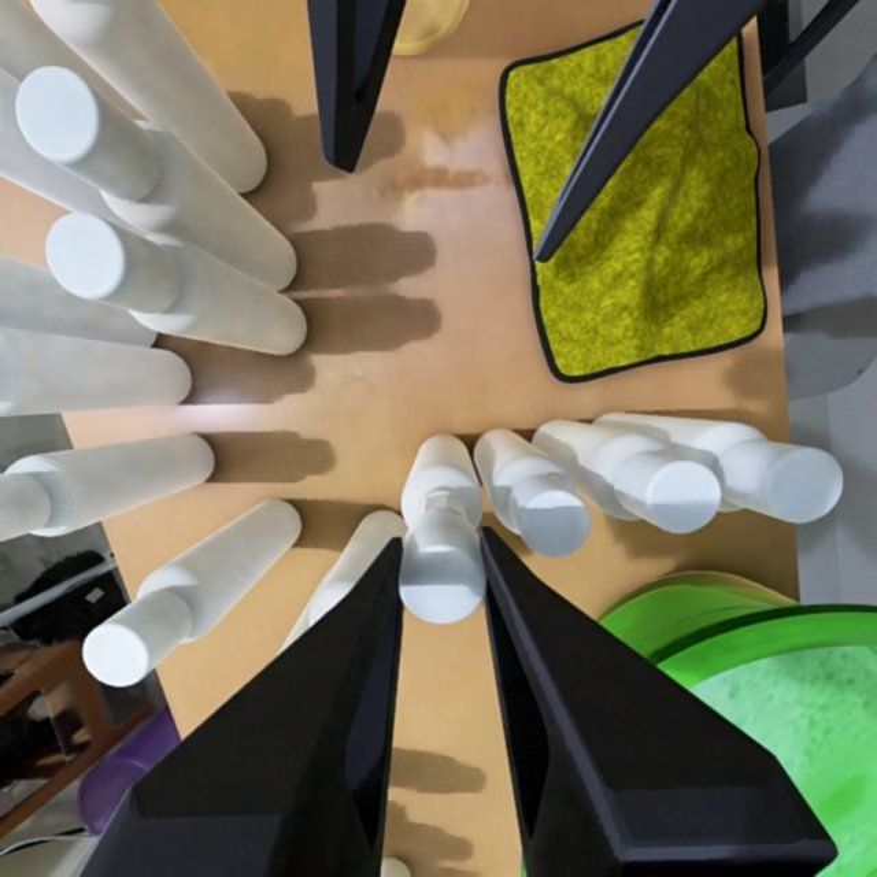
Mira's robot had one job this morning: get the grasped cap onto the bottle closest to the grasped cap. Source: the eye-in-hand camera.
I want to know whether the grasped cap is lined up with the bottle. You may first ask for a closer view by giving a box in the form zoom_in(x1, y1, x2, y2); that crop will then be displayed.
zoom_in(380, 470, 530, 620)
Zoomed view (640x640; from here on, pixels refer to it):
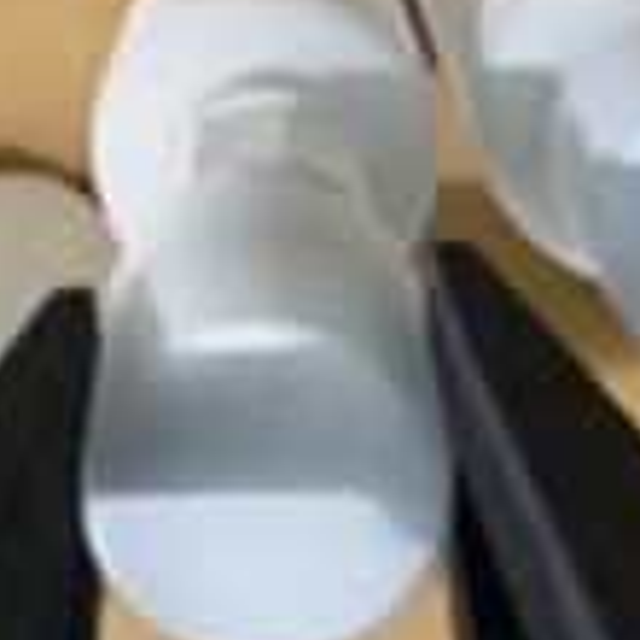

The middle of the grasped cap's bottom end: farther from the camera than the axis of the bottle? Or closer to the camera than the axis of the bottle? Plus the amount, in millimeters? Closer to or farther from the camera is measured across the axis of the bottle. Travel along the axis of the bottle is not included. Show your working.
Leading end at [264, 320], bottle at [265, 268]
Gap along the axis ≈ 6.6 mm
Pushed straight on, it lands at [265, 285]
Its miss has a component of 17.6 px farther from the camera
Scale that way ≈ 11.44 px/mm
Offset = 17.6 / 11.44 = 1.5 mm
Answer: Farther, 1.5 mm

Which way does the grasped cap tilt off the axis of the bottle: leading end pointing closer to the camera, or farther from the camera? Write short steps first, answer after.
If it were straight, the grasped cap would be seen about 25° from end-on
It's seen about 30° from end-on
Its back end leans 30 - 25 = 5° farther from the camera, so its leading end points closer to the camera
Answer: Closer

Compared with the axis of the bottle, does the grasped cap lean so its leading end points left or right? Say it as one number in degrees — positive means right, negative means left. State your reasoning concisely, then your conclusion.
Leading end at [264, 320]
20 mm back along its center line: [266, 476]
If it were straight, that would be at [261, 454]
The difference has a component of 5.2 px right
At about 15.01 px/mm, that's 5.2 / 15.01 = 0.3 mm
Its back end leans asin(0.3 / 20) = 1° that way, so its leading end points left
Answer: -1
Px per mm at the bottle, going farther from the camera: 11.5
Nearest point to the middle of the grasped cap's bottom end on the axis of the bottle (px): [264, 302]
